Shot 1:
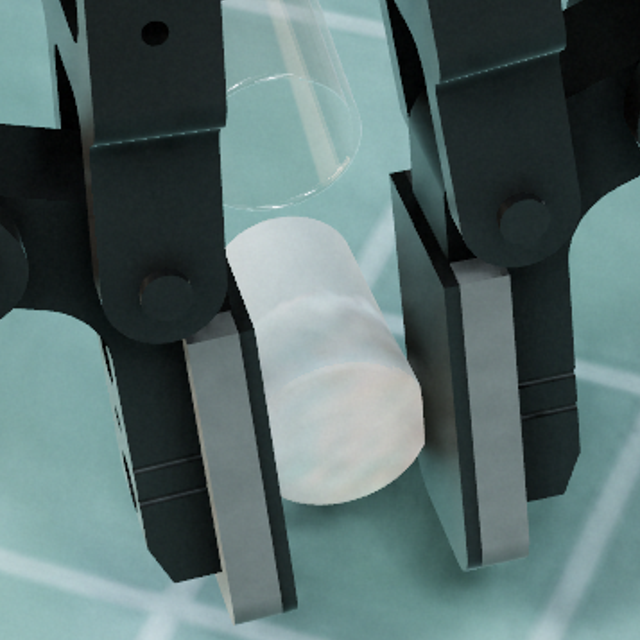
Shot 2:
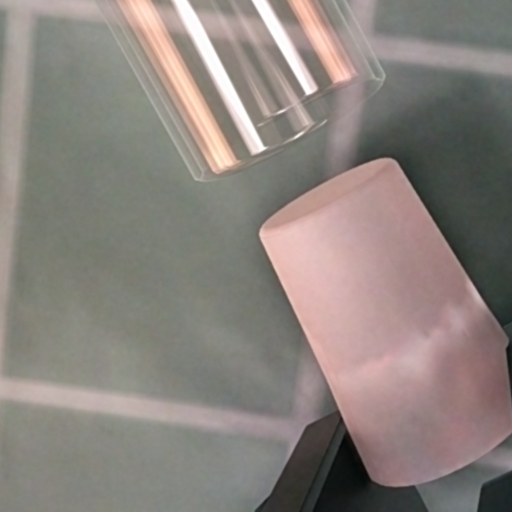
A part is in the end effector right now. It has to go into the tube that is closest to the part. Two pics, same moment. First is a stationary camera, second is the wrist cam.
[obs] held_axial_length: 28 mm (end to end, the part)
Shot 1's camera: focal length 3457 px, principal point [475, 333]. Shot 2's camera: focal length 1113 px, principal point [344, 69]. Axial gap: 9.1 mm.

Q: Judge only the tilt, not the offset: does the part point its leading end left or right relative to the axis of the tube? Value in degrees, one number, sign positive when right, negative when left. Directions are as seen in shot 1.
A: -1
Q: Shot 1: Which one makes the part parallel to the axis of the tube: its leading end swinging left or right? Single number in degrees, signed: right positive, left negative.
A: 1
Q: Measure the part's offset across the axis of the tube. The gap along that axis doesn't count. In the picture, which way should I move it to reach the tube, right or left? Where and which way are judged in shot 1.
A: right
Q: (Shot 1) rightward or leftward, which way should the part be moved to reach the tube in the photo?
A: rightward
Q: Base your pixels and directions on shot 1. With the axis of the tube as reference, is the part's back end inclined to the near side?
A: yes
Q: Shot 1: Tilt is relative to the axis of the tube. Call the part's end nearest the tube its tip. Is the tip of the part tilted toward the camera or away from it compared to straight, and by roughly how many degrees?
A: Away from the camera, 4°
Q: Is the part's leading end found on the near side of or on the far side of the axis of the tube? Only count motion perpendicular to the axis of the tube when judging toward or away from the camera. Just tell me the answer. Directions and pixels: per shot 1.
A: far side
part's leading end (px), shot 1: [280, 270]
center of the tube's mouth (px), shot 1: [274, 144]
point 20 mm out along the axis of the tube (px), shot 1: [314, 266]
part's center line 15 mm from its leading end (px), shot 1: [311, 357]
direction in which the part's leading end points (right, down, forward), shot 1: [-0.26, -0.63, 0.73]
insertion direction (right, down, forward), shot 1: [-0.25, -0.68, 0.69]
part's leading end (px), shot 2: [325, 192]
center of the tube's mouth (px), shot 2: [290, 127]
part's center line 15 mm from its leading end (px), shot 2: [394, 320]
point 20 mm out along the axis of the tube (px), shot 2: [392, 312]
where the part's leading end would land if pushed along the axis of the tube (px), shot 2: [282, 114]
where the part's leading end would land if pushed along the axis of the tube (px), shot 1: [263, 215]
